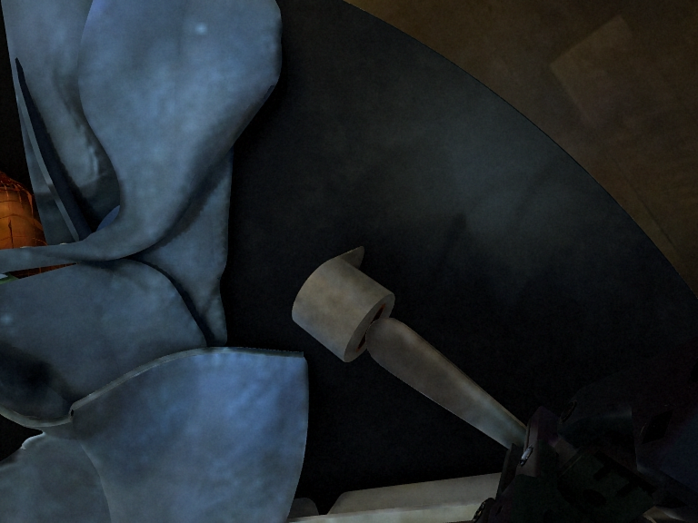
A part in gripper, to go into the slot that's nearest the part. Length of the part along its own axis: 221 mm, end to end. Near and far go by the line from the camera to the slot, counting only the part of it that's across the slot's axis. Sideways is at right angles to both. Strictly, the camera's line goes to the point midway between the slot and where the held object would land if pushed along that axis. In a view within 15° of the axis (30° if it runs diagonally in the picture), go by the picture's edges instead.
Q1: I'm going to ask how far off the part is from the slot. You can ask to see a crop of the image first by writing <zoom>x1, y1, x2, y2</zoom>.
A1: <zoom>280, 230, 510, 460</zoom>
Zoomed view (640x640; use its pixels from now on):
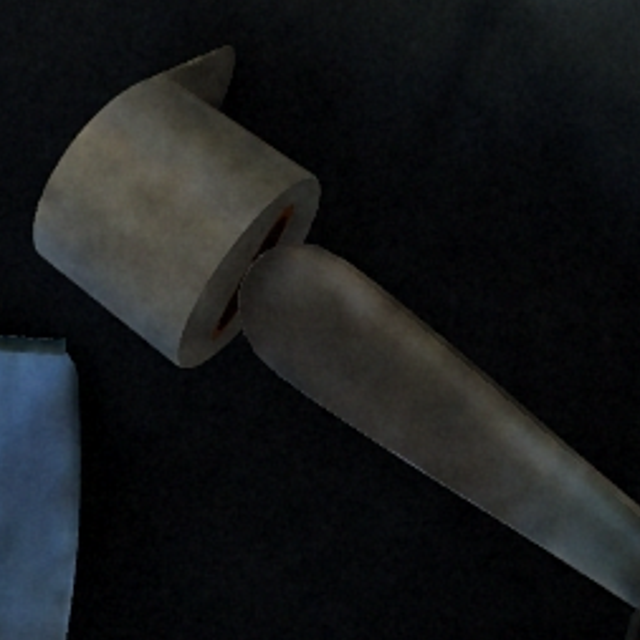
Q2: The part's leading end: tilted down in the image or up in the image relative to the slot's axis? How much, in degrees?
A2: 0°
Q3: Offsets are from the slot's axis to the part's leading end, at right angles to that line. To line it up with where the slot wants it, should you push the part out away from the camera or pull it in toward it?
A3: Push out
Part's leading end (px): [247, 270]
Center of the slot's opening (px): [252, 273]
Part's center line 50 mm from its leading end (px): [534, 484]
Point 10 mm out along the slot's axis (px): [302, 311]
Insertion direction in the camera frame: [-0.76, -0.52, 0.39]
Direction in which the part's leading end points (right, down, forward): [-0.76, -0.52, 0.40]
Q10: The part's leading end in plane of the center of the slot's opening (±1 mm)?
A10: Yes
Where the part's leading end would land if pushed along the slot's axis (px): [244, 268]
